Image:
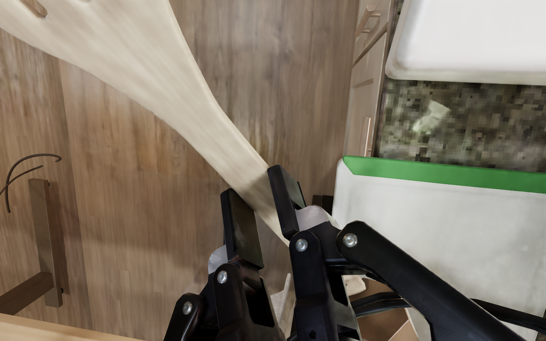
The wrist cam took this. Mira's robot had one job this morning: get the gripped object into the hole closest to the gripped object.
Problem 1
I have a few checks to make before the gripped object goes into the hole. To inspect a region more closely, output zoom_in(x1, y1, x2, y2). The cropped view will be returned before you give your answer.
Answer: zoom_in(300, 221, 420, 341)
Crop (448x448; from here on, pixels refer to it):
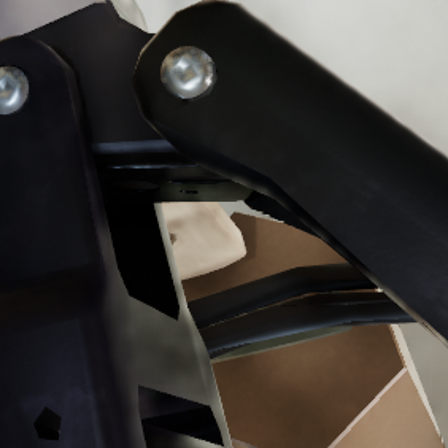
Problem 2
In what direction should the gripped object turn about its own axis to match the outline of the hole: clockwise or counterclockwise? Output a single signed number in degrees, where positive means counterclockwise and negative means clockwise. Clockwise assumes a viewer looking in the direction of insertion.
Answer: 1
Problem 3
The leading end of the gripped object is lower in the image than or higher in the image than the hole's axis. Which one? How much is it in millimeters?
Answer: 14.8 mm higher
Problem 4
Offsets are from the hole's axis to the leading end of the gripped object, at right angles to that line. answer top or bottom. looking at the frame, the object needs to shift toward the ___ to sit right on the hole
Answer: bottom
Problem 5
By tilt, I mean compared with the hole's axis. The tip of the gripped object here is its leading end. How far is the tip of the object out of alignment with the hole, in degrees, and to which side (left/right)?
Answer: 3 degrees, right
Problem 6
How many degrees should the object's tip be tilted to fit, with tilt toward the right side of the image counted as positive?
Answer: -3°
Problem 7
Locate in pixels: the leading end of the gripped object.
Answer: (187, 266)
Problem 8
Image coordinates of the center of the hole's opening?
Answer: (269, 328)
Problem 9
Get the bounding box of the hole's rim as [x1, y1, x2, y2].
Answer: [198, 295, 343, 359]
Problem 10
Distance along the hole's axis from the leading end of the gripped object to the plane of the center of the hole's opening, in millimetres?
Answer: 2.1 mm
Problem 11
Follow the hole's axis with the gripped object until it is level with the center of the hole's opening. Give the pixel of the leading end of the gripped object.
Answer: (190, 270)
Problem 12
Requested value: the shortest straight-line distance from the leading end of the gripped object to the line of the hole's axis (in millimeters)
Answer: 19.9
